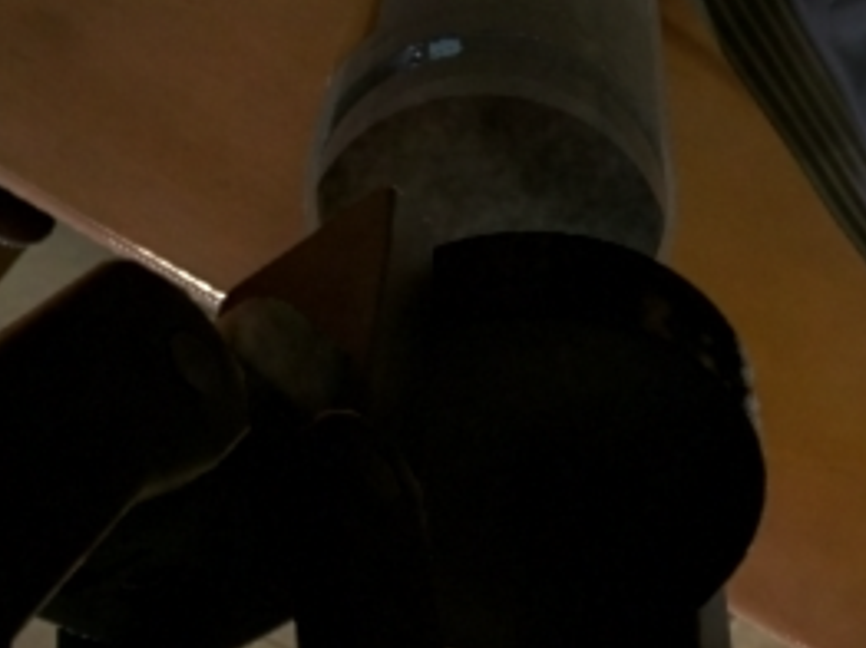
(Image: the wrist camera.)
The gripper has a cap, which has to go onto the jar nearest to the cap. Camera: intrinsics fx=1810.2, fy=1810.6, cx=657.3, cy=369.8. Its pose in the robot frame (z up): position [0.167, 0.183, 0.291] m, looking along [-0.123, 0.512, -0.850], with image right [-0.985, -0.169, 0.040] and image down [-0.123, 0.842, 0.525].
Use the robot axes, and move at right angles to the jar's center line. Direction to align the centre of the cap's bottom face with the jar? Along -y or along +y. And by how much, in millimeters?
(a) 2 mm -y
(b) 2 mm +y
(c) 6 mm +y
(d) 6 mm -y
d
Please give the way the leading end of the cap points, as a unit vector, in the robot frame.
[0.03, -0.12, -0.99]
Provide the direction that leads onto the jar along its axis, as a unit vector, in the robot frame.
[0.00, 0.00, -1.00]
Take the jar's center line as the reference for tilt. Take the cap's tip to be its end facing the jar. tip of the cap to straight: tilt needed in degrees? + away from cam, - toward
+7°
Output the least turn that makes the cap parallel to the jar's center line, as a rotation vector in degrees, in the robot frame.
[7, 2, 0]
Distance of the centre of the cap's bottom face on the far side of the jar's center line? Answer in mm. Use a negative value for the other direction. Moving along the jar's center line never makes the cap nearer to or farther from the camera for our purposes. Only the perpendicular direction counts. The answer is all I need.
+6
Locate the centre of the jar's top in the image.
(490, 229)
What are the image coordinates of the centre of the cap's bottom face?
(531, 415)
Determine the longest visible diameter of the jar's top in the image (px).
333 px
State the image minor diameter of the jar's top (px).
295 px
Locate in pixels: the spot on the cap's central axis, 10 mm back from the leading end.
(531, 483)
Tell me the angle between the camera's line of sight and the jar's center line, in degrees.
27°
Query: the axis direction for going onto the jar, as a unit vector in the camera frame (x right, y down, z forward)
[-0.04, -0.52, 0.85]
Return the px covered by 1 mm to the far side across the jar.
8.1
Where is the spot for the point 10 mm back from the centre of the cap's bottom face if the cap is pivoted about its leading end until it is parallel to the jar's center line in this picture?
(529, 473)
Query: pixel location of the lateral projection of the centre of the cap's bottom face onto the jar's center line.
(479, 359)
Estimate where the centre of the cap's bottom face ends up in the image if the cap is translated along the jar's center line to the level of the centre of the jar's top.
(536, 280)
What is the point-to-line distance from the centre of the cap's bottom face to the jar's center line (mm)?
8 mm
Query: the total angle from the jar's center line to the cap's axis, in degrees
7°
